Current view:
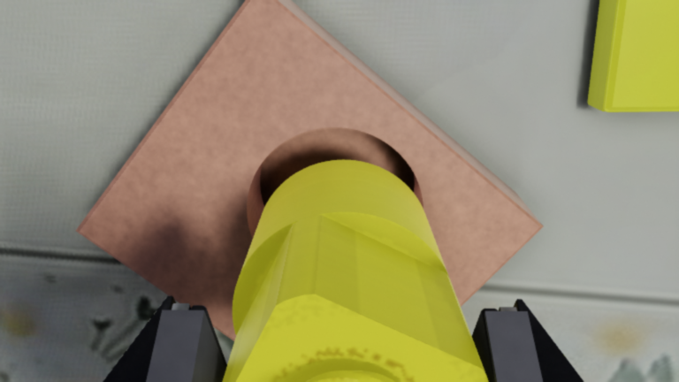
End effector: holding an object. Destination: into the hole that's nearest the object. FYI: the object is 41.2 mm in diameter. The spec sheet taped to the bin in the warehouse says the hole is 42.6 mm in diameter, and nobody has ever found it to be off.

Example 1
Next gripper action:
Move the object 2.4 mm left and 6.0 mm toward the camera. Then push it straight in.
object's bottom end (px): (343, 241)
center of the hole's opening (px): (334, 214)
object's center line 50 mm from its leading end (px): (344, 366)
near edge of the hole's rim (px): (339, 127)
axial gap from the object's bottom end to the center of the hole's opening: 2.8 mm
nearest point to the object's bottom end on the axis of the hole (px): (334, 218)
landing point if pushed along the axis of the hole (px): (343, 237)
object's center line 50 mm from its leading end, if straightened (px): (339, 368)
